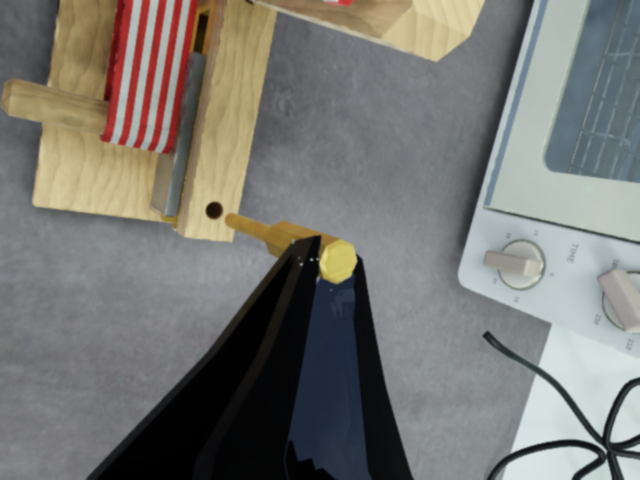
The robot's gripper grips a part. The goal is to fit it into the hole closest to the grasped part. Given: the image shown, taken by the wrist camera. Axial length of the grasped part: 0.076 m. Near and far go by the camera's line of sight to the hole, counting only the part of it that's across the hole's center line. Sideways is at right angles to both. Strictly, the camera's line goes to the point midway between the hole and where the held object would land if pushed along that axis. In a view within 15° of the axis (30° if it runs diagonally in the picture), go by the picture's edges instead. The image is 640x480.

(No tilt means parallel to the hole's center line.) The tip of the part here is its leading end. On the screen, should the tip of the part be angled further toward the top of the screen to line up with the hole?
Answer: Yes

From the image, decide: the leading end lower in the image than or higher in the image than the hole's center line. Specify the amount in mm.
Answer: Lower, 0.1 mm
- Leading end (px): (230, 219)
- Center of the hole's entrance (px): (214, 210)
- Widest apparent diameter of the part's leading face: 15 px
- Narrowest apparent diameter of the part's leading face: 14 px
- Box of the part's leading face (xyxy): [223, 212, 237, 227]
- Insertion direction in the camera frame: [-0.52, -0.24, 0.82]
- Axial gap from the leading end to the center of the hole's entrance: 18.2 mm
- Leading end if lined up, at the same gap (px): (230, 219)
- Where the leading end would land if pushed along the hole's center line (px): (214, 211)
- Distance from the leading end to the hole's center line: 0.3 mm
